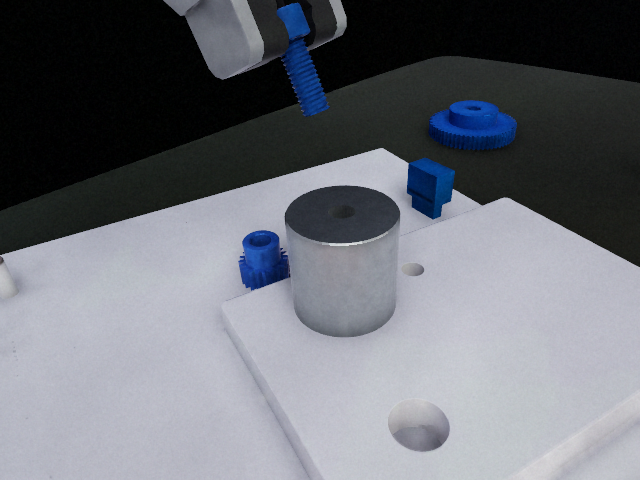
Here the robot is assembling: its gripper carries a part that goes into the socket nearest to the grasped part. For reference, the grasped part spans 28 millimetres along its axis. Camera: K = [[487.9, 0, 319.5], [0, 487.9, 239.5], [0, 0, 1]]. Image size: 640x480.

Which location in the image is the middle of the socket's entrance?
[342, 211]
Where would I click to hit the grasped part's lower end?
[316, 112]
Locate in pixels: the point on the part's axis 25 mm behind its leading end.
[281, 23]
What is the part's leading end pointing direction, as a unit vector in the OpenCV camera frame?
[0.38, 0.87, 0.33]
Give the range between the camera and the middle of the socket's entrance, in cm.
16.4 cm
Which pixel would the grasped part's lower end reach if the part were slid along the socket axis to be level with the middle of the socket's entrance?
[322, 220]
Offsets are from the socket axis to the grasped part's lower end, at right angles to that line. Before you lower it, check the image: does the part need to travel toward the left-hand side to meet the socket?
No
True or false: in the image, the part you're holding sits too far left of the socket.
True
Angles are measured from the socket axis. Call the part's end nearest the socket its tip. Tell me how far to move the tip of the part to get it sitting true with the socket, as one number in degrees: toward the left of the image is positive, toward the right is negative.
19°
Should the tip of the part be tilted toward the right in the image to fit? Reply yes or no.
no
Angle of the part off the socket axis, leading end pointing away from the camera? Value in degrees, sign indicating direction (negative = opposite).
-13
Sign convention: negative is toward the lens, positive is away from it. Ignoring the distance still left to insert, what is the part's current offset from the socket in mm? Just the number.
-5.3
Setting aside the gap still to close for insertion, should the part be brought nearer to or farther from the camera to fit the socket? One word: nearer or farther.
farther
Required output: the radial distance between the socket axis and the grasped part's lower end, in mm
8.4 mm
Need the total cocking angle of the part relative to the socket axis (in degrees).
23°
